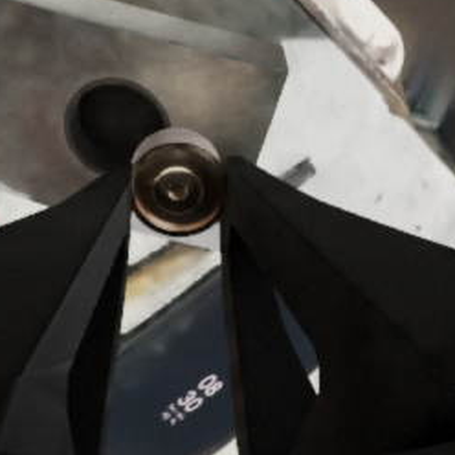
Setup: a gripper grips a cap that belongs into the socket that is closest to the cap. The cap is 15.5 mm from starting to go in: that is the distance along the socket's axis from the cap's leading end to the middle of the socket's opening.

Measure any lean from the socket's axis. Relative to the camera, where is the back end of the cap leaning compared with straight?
Toward the camera
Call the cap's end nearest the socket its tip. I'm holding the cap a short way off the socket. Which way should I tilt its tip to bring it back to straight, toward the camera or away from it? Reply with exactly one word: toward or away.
toward
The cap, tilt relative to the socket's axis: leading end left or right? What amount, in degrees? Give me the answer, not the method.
left, 2.1 degrees
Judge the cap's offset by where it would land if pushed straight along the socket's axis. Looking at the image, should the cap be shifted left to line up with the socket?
Yes
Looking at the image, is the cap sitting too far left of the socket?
No
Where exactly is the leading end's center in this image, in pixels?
x=176, y=172
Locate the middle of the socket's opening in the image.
x=116, y=131
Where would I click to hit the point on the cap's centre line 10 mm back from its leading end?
x=176, y=192
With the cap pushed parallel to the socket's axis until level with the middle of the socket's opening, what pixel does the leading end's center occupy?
x=182, y=135
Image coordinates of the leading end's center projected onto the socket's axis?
x=102, y=167
